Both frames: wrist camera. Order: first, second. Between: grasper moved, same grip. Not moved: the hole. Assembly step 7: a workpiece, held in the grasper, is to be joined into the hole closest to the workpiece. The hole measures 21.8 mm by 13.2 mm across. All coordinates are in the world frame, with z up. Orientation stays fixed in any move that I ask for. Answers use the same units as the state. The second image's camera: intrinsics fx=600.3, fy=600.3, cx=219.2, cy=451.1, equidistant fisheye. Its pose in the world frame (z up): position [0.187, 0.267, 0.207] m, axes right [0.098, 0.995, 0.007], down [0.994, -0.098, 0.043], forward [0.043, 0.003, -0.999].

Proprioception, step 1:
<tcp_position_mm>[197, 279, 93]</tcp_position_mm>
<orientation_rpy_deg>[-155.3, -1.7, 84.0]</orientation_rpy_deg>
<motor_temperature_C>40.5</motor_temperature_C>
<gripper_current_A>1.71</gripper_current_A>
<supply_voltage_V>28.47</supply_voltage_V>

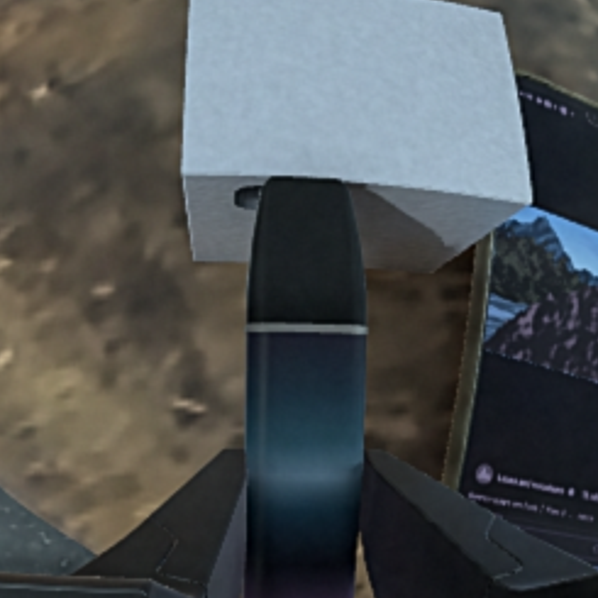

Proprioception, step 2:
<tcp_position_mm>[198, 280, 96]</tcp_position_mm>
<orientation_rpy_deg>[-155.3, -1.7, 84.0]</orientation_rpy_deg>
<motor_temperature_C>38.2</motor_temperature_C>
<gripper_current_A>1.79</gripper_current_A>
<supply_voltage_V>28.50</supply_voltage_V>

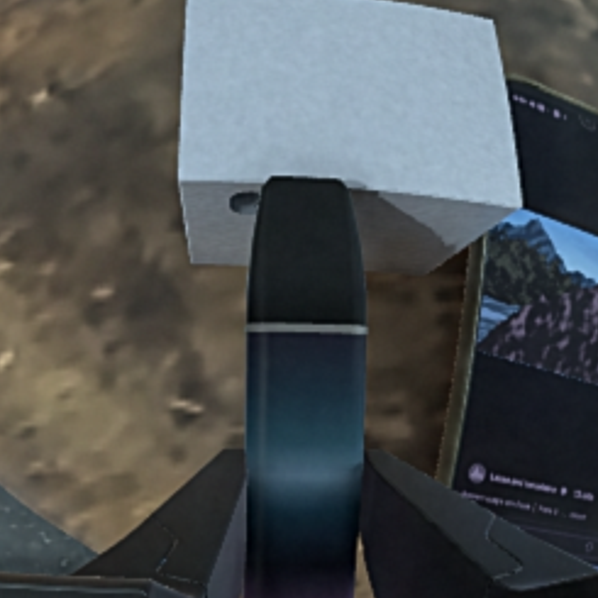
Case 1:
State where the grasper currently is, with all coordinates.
[198, 280, 96]
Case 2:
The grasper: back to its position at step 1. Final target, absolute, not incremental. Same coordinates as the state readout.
[197, 279, 93]
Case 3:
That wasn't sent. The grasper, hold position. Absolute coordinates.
[198, 280, 96]
